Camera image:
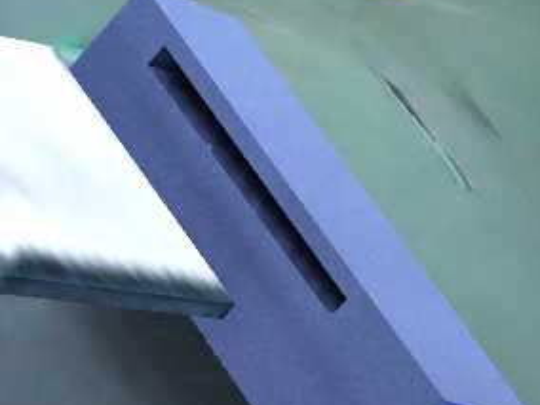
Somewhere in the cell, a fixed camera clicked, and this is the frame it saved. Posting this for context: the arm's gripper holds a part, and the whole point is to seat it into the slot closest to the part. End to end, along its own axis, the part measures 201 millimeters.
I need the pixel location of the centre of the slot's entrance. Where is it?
[244, 178]

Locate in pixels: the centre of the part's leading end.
[134, 180]

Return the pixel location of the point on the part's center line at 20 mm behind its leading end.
[66, 170]

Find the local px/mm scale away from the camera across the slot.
3.7

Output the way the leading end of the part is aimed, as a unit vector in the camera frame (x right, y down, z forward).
[0.61, 0.11, 0.78]

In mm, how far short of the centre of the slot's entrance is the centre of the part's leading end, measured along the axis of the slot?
19.6 mm

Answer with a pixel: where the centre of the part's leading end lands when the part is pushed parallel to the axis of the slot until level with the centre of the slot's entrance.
[193, 199]

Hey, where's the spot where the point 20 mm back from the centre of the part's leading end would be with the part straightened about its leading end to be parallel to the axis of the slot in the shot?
[72, 160]

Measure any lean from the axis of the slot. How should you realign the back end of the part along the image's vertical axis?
Tilt it up

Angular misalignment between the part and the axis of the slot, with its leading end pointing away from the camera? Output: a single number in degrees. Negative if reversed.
-2

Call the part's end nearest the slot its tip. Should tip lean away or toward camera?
away

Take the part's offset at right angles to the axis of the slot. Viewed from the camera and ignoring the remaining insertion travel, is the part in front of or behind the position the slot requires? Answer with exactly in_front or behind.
behind

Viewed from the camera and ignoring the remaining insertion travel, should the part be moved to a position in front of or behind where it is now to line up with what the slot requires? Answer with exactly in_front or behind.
in_front
